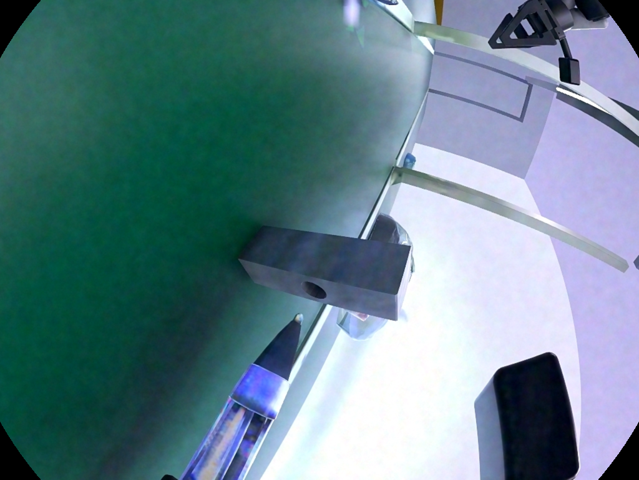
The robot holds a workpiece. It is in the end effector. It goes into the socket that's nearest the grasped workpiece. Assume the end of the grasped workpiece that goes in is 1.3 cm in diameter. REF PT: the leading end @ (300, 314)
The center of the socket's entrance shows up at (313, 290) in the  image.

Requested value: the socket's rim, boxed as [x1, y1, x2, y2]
[300, 281, 326, 298]
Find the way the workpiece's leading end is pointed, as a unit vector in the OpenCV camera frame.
[0.39, -0.69, 0.61]
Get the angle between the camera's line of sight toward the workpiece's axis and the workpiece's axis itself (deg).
69
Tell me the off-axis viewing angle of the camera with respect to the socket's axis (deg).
65
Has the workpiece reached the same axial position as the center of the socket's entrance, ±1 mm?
No
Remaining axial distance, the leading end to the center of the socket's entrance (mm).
13.6 mm
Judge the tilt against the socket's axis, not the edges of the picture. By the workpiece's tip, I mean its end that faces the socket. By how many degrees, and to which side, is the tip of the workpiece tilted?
2° to the left
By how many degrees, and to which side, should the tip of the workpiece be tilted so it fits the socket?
2° to the right
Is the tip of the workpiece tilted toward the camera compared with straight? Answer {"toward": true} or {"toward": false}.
{"toward": false}
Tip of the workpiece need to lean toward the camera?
Yes
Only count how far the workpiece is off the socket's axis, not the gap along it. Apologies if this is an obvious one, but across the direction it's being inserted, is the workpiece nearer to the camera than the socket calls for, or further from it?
further
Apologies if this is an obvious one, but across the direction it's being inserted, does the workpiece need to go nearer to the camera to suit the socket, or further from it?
nearer
